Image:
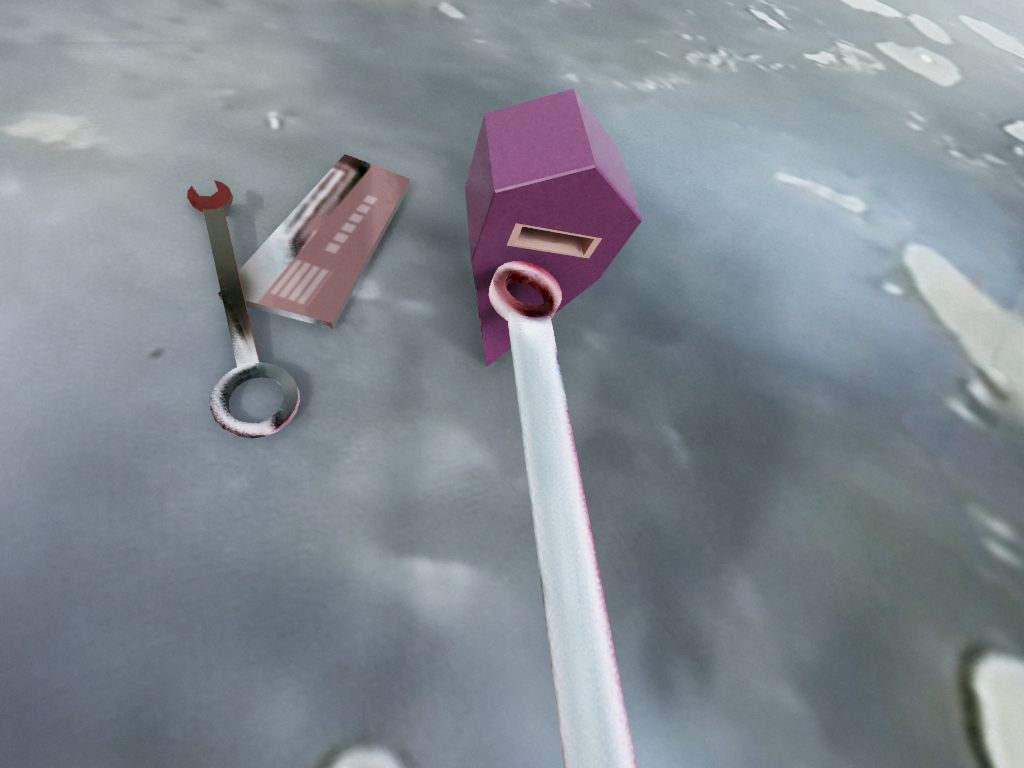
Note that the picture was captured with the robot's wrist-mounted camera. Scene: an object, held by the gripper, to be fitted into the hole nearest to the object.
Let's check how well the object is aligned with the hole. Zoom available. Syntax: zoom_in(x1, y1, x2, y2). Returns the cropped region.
zoom_in(350, 140, 750, 540)
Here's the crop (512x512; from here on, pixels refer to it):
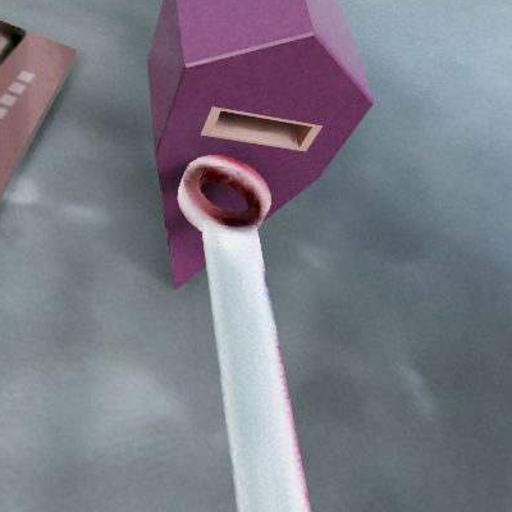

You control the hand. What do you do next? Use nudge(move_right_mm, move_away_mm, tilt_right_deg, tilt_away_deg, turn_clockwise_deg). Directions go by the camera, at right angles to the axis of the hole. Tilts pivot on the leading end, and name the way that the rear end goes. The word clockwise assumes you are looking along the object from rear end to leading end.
nudge(12.6, -6.1, -1, 5, 1)
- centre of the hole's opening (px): (262, 130)
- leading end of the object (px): (219, 163)
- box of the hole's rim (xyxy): [210, 110, 312, 148]
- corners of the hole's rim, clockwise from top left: (221, 110), (312, 126), (298, 148), (210, 134)
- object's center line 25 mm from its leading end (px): (231, 236)
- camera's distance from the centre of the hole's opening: 15.0 cm
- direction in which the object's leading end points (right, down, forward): [-0.11, -0.85, 0.51]
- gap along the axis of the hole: 3 mm
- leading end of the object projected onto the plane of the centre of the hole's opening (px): (217, 156)
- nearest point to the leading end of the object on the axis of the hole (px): (263, 138)
